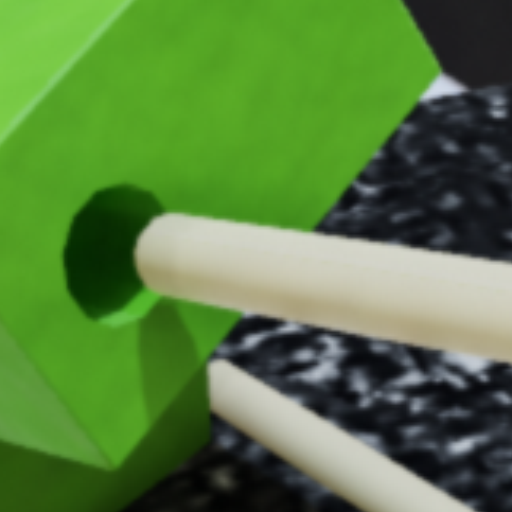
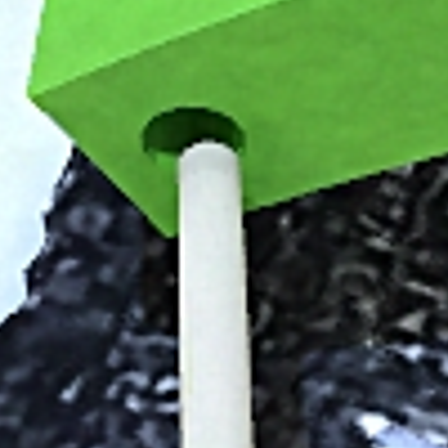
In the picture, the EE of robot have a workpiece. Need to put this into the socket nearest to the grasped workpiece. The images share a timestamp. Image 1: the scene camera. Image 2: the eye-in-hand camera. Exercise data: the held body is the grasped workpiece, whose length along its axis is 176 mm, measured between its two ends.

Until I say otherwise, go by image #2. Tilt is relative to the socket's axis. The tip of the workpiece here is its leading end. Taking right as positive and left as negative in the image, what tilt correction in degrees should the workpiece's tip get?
5°
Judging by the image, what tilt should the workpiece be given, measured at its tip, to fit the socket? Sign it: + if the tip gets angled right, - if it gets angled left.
5°
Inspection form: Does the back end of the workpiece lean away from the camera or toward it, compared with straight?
The back end leans 2° away from the camera.
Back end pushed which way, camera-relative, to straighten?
Toward the camera.
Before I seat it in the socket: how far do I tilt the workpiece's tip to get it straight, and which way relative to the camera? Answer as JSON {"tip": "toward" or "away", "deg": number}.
{"tip": "away", "deg": 2}
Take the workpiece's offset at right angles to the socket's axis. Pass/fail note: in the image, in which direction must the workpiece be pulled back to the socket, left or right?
Left
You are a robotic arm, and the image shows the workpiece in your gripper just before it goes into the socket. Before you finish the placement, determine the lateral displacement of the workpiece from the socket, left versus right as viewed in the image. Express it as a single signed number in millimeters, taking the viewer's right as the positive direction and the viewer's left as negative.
+2.0 mm
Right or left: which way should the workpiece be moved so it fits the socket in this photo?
left
